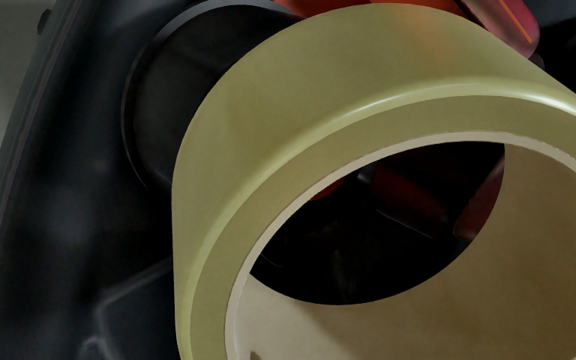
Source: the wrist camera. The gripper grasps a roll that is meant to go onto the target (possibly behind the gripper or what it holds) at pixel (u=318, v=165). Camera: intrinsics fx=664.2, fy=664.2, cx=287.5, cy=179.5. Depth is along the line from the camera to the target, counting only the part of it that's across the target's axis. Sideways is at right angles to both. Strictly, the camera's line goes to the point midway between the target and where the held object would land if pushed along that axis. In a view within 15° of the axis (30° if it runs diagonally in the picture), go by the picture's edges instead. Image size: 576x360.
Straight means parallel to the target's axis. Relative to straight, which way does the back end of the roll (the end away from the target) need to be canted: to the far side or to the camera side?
Far side
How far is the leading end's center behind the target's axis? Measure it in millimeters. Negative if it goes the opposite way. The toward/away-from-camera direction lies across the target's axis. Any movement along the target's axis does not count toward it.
0
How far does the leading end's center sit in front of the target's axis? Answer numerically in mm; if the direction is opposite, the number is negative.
0
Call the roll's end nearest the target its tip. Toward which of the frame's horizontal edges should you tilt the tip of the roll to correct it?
Toward the bottom edge
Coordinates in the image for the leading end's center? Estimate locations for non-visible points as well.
[364, 190]
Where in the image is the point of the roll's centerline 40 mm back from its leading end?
[414, 288]
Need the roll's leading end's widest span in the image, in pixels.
383 px
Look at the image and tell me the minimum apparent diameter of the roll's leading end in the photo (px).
316 px
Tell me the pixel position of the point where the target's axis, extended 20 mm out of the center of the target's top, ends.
[359, 187]
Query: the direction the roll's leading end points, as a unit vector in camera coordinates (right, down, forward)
[-0.17, -0.50, 0.85]
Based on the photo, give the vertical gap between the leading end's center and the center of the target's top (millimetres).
23 mm
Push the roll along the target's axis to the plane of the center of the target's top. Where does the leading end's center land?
[317, 164]
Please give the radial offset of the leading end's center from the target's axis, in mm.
0 mm
